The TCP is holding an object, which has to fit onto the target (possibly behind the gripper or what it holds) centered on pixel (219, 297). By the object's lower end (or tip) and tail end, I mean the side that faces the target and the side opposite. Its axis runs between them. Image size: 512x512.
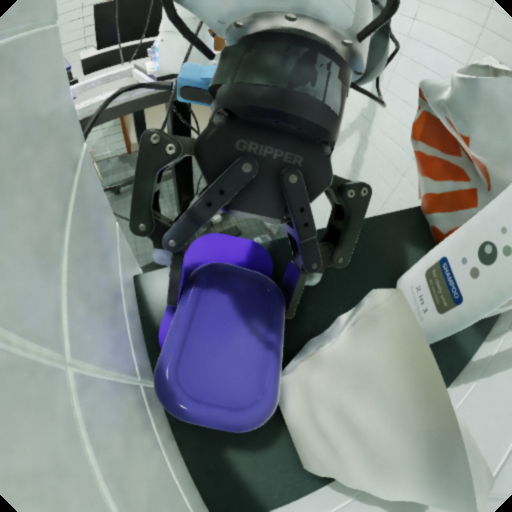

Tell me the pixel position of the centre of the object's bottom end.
(227, 336)
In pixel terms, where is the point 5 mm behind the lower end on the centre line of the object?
(229, 333)
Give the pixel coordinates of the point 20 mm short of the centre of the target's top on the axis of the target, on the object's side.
(219, 285)
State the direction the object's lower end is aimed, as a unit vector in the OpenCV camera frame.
[-0.29, 0.68, 0.67]
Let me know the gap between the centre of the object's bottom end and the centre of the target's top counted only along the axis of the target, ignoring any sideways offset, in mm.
17 mm
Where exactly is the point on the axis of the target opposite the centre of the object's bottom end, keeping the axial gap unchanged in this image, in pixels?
(219, 287)
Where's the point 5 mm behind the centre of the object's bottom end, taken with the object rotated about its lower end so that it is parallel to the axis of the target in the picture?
(228, 334)
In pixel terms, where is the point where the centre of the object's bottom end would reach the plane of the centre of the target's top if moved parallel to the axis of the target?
(227, 342)
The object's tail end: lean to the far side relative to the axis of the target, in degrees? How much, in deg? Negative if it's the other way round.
+12.5
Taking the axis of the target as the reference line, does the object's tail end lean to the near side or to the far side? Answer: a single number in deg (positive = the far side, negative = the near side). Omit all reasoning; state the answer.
+12.5
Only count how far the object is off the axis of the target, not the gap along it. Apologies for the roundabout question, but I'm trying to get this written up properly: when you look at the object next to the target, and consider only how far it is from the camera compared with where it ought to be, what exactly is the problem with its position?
It's too close to the camera
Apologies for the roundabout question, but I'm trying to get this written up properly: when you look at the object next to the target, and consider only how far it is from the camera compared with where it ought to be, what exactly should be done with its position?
Move it farther from the camera
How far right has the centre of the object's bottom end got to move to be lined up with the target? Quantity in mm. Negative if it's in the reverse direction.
-7
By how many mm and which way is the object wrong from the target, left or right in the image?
7 mm right
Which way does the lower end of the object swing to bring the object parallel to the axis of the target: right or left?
right
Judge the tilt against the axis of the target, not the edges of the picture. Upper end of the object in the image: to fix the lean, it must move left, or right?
left
